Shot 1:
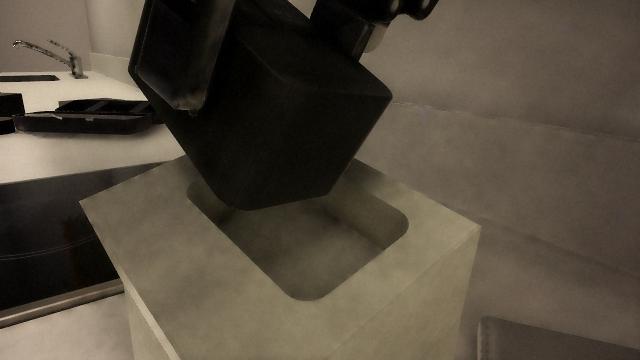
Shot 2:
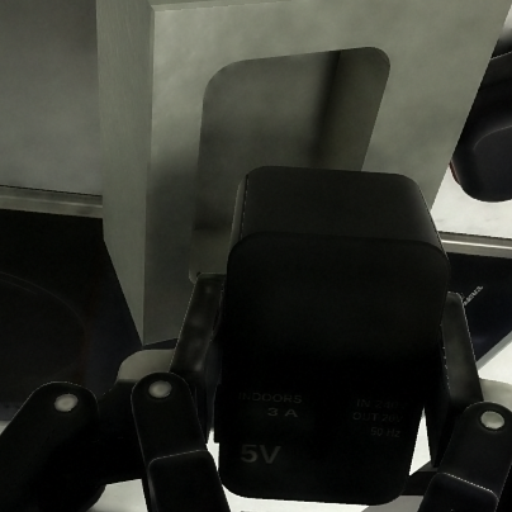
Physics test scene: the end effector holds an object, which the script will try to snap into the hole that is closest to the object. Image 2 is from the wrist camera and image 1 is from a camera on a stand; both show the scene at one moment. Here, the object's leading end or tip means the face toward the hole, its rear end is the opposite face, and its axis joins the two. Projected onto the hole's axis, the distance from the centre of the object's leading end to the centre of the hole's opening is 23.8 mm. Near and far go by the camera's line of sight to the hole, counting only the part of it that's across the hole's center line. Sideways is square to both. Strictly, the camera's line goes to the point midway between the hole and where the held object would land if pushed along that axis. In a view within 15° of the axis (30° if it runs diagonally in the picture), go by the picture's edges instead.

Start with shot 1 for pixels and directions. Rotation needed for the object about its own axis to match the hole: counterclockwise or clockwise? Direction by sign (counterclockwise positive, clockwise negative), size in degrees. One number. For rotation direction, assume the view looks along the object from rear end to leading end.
-1

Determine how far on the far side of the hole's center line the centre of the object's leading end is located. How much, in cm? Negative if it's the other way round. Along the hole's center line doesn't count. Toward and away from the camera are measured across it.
1.79

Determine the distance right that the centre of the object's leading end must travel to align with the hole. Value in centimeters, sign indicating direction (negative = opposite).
1.54

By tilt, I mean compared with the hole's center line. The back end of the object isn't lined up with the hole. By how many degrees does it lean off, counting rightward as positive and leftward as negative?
+31°

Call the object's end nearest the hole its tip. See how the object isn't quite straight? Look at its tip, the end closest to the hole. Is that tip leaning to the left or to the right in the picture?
Left
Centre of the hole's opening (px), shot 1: (289, 204)
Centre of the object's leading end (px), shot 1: (230, 129)
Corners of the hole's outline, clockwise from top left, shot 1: (178, 188), (280, 139), (420, 222), (304, 312)
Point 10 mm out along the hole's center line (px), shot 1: (286, 182)
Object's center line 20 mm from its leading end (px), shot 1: (252, 80)
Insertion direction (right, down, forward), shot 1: [0.07, 0.80, 0.60]
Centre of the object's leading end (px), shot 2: (318, 297)
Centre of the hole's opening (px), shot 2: (281, 180)
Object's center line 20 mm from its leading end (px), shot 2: (321, 337)
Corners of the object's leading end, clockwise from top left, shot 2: (238, 161), (428, 174), (385, 411), (226, 401)
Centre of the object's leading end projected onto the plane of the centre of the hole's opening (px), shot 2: (285, 238)
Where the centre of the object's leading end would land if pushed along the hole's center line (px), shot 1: (242, 183)

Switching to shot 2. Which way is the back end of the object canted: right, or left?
It's canted left.

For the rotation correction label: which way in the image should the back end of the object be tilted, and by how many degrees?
Right, 12°
